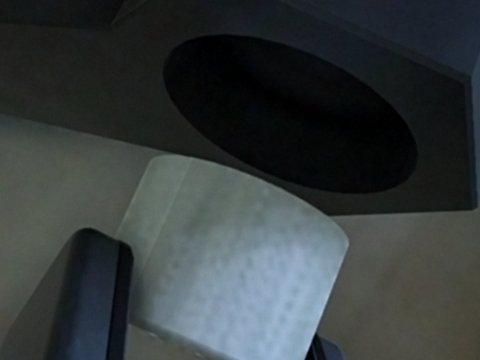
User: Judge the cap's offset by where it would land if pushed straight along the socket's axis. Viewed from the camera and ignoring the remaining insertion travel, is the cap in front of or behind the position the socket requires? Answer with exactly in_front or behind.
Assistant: behind
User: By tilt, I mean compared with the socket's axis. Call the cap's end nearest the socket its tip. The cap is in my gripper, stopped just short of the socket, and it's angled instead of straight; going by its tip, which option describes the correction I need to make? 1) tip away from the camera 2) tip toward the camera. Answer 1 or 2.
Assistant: 1
